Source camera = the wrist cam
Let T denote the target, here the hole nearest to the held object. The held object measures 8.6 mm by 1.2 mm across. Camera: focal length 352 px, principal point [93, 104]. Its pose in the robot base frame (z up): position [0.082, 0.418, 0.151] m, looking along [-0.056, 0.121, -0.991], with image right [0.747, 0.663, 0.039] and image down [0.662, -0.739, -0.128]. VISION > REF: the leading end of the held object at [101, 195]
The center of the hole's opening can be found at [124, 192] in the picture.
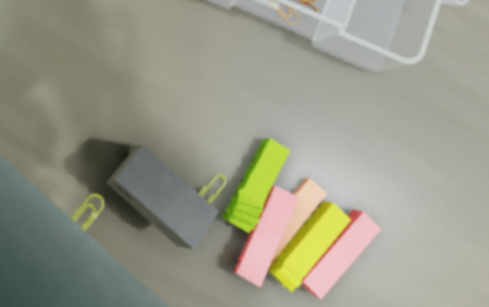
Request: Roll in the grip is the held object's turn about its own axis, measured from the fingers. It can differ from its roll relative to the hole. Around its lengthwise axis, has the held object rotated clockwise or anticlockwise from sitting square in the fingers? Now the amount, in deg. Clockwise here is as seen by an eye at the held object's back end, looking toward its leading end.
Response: Can't tell exactly from this view: somewhere between 17° clockwise and 17° anticlockwise. I'd look again from closer, or from another side.
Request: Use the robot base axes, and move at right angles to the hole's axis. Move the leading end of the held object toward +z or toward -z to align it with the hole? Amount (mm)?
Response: Can't tell exactly from this view: somewhere between 8.0 mm -z and 2.0 mm +z. I'd look again from closer, or from another side.
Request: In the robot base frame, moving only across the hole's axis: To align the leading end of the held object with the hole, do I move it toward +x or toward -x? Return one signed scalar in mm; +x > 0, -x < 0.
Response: 7.8
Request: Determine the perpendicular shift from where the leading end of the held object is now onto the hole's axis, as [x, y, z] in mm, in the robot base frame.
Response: [7.8, -0.1, -0.6]
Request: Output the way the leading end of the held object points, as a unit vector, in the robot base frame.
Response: [0.00, 0.99, -0.11]
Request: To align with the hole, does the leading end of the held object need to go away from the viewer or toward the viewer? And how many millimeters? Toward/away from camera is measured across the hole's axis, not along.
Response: Unclear from this view: probably between 9.0 mm toward and 4.0 mm away. A closer look or another angle would help.
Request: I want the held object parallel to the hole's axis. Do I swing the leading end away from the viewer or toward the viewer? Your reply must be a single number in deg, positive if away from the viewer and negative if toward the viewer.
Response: 6
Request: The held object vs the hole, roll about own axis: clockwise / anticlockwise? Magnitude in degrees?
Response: Can't tell exactly from this view: probably between 14° clockwise and 19° anticlockwise. A closer look or another angle would help.
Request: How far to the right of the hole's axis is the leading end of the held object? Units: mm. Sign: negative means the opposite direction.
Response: -7.6
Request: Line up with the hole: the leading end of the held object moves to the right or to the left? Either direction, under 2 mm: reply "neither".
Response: Right
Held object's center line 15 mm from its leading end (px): [79, 222]
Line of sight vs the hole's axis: 78°
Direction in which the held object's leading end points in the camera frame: [0.65, -0.72, 0.23]
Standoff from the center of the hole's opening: 8.4 mm
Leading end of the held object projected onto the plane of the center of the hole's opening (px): [112, 181]
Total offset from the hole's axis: 7.8 mm
